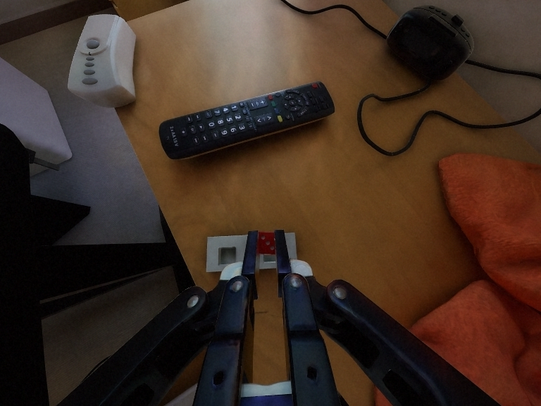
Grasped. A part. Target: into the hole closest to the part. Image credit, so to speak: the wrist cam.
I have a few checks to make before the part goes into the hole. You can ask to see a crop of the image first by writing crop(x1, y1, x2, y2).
crop(240, 190, 340, 290)
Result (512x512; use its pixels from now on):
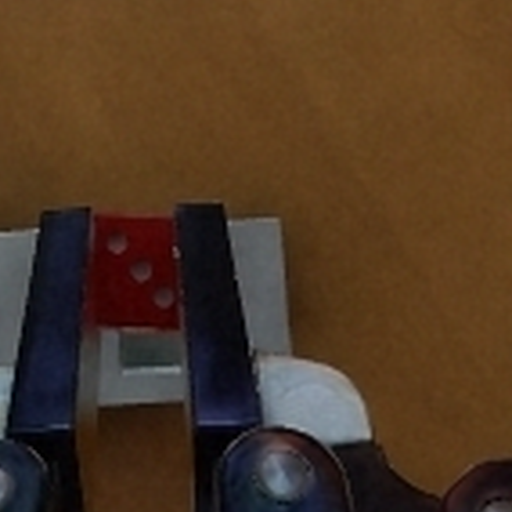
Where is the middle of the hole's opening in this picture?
[161, 327]
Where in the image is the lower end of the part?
[144, 280]
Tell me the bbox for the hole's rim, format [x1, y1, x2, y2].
[115, 279, 207, 376]
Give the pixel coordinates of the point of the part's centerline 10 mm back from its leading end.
[141, 273]
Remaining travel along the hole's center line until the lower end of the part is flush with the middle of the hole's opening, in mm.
Hard to tell from nearly end-on: probably 31 to 49 mm. A look from the side would settle it.
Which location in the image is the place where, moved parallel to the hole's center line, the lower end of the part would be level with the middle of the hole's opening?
[141, 273]
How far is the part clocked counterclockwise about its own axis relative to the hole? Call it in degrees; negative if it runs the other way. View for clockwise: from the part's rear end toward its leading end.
-6
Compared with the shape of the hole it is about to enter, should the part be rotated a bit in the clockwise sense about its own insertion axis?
No
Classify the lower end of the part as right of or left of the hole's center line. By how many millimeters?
4 mm left
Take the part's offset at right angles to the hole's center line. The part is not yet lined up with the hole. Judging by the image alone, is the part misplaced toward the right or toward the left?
Toward the left
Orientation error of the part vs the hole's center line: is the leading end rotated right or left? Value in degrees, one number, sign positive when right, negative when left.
3
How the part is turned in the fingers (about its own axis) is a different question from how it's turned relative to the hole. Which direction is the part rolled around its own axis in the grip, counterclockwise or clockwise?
clockwise
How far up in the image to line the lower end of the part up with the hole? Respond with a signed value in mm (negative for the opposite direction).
-10
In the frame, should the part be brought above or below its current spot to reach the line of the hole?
Below
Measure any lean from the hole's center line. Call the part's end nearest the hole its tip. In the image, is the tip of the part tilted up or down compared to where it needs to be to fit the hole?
down
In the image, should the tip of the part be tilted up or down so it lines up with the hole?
up
